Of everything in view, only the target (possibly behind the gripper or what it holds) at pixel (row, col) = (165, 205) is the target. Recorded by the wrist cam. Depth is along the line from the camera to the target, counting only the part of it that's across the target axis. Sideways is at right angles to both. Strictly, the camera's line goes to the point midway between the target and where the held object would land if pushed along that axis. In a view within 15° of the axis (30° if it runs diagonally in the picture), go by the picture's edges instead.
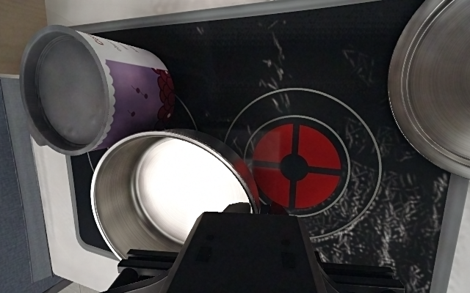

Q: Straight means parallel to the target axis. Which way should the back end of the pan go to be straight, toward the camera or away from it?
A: Away from the camera, by 2°.
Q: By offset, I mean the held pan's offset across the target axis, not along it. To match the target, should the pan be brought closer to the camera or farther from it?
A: Closer
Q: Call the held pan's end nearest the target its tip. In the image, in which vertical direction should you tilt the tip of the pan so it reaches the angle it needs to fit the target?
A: Down
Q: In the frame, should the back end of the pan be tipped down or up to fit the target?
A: up
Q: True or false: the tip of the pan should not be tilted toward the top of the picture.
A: True
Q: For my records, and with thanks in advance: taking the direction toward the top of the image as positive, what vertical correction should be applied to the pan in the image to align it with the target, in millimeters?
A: +11.4 mm
